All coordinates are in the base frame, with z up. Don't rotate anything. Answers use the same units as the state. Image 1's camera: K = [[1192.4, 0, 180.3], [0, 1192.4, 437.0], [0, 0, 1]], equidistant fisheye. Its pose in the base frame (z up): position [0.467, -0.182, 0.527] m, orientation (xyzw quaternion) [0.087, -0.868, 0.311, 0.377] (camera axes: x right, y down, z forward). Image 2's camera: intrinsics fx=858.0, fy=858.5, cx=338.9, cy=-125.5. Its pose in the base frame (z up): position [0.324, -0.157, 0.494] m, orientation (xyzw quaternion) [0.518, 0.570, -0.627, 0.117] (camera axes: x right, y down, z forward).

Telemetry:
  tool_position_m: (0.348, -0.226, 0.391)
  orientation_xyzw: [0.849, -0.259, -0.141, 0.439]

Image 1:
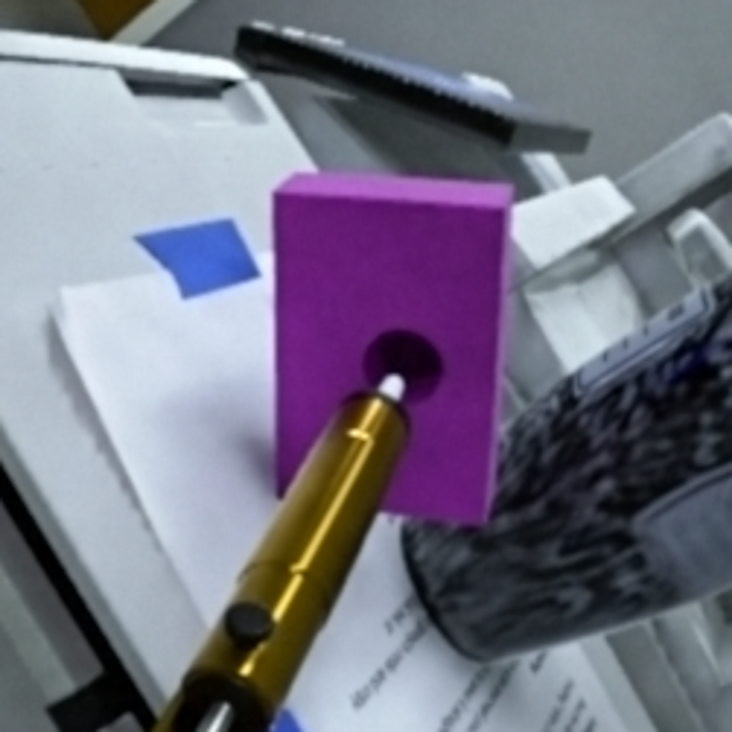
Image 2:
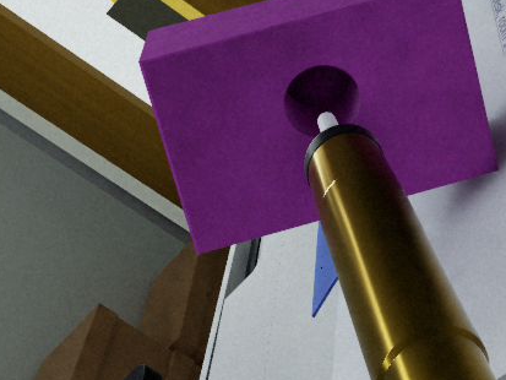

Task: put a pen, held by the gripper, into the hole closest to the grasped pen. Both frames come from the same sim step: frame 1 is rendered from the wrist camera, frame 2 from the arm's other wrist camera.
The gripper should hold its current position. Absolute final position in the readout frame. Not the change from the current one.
(0.348, -0.226, 0.391)
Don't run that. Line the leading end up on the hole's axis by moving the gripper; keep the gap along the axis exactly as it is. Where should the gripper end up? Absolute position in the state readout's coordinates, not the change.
(0.348, -0.226, 0.391)
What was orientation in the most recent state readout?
[0.849, -0.259, -0.141, 0.439]
